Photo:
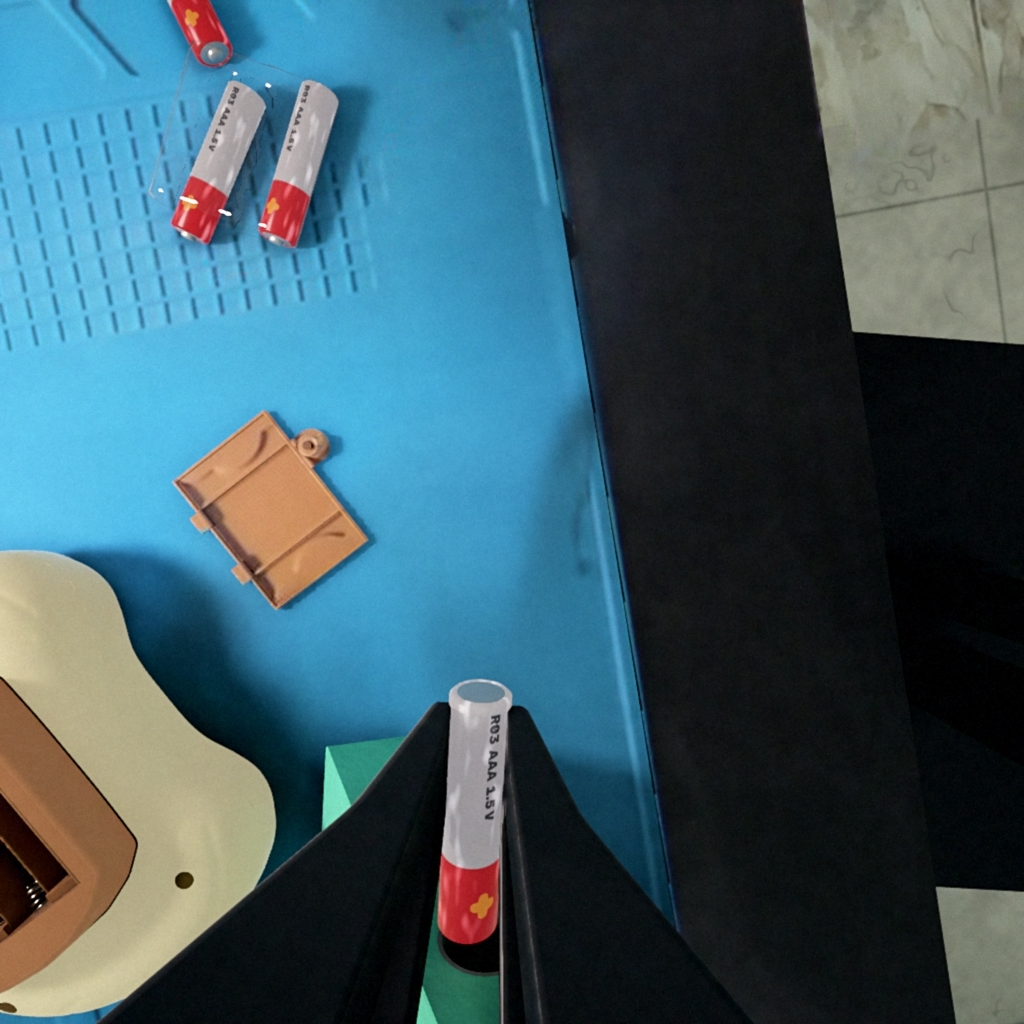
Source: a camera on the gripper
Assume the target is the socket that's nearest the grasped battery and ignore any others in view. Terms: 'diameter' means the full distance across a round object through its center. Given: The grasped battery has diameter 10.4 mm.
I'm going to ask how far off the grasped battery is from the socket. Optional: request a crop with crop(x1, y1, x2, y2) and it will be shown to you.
crop(320, 664, 680, 1024)
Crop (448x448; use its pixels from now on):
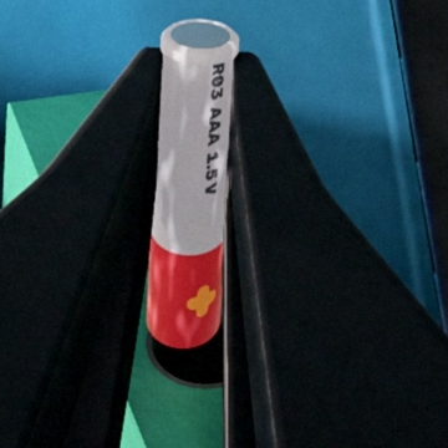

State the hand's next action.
Swing the grasped battery's rear end 5° away from the camera, pivoting on its leading end. Shift the grasped battery 3 mm right. Then slide it straight in.
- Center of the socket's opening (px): [203, 341]
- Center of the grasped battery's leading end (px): [182, 327]
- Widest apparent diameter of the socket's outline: 104 px
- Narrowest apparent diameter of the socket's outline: 79 px
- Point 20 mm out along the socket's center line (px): [212, 206]
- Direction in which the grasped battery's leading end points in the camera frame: [-0.06, 0.99, 0.15]
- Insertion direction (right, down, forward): [-0.07, 1.00, 0.06]
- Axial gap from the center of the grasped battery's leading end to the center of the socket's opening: 2 mm
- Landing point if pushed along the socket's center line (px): [181, 341]
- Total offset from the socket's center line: 3 mm
